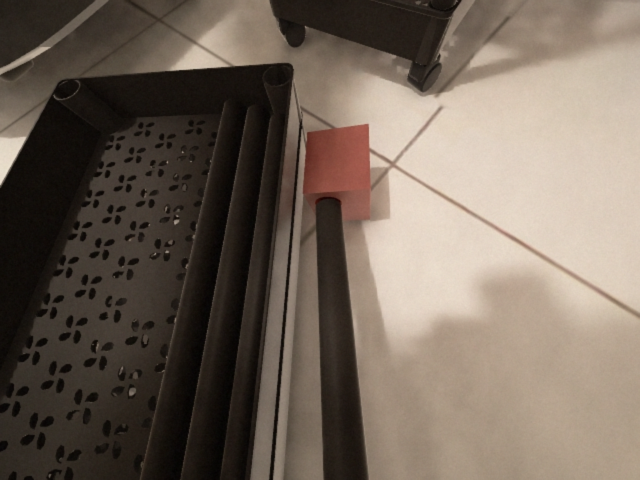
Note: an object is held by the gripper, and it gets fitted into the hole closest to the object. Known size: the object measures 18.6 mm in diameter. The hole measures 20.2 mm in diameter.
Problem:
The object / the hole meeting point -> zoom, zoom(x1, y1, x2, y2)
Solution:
zoom(220, 130, 380, 290)
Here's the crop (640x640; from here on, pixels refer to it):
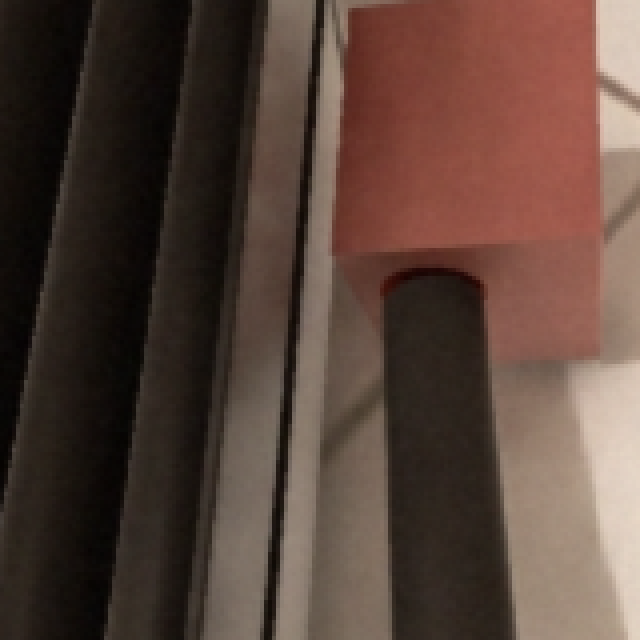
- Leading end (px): (433, 308)
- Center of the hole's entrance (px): (433, 293)
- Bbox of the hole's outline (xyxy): [379, 266, 487, 316]
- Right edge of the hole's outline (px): (487, 294)
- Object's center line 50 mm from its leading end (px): (450, 568)
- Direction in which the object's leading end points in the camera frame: [-0.03, -0.87, 0.49]
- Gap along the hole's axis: 5.3 mm
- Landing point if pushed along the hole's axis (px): (434, 281)
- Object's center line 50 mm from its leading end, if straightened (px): (423, 584)
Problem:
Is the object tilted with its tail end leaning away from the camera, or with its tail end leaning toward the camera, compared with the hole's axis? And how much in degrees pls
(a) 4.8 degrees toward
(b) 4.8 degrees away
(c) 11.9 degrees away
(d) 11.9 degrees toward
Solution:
d
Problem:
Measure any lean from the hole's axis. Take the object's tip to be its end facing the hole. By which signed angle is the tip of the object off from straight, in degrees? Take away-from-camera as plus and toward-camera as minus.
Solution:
+11.9°
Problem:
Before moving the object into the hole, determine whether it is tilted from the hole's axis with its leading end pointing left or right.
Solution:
Left
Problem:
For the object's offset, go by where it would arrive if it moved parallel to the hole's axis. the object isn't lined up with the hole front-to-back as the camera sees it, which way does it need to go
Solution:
back, away from the camera
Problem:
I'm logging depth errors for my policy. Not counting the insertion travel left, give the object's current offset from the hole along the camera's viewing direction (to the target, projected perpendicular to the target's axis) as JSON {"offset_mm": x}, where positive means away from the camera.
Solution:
{"offset_mm": -4.5}
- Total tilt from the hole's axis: 12.8 degrees
